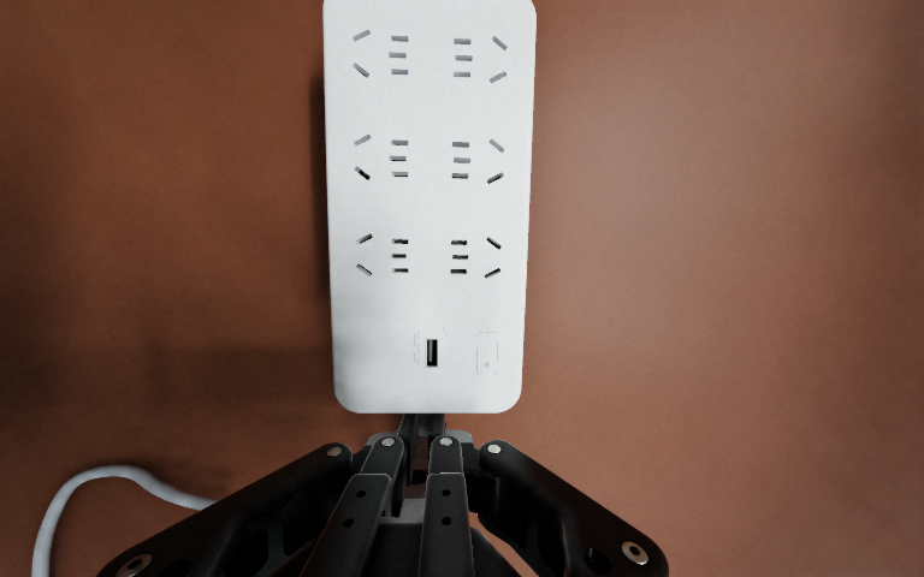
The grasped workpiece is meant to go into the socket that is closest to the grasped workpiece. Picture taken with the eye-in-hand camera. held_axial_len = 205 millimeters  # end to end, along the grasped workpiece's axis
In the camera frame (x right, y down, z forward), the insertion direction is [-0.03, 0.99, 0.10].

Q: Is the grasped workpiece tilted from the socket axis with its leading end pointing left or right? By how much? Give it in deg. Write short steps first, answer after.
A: Leading end at x=425, y=432
50 mm back along its center line: x=426, y=339
If it were straight, that would be at x=427, y=339
The difference has a component of 1.7 px left
At about 1.99 px/mm, that's 1.7 / 1.99 = 0.9 mm
Its rear end leans asin(0.9 / 50) = 1° that way, so its leading end points right
Answer: Right, 1°
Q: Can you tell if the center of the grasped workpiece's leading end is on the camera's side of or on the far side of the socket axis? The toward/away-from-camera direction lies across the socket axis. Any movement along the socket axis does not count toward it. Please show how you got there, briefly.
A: Leading end at x=425, y=432, socket at x=416, y=476
Gap along the axis ≈ 21.3 mm
Pushed straight in, it lands at x=424, y=469
Its miss has a component of 6.5 px away from the camera
Scale that way ≈ 1.44 px/mm
Offset = 6.5 / 1.44 = 4.5 mm
Answer: Far side
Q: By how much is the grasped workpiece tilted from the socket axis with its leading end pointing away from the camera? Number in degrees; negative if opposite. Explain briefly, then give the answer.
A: Leading end at x=425, y=432
50 mm back along its center line: x=426, y=339
If it were straight, that would be at x=427, y=339
The difference has a component of 0.3 px towards the camera
At about 0.56 px/mm, that's 0.3 / 0.56 = 0.5 mm
Its rear end leans asin(0.5 / 50) = 1° that way, so its leading end points away from the camera
Answer: 1
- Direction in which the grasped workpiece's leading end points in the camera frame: [-0.02, 0.99, 0.11]
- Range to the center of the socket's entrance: 17.5 cm
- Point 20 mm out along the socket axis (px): x=416, y=440
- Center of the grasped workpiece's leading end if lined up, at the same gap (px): x=416, y=437
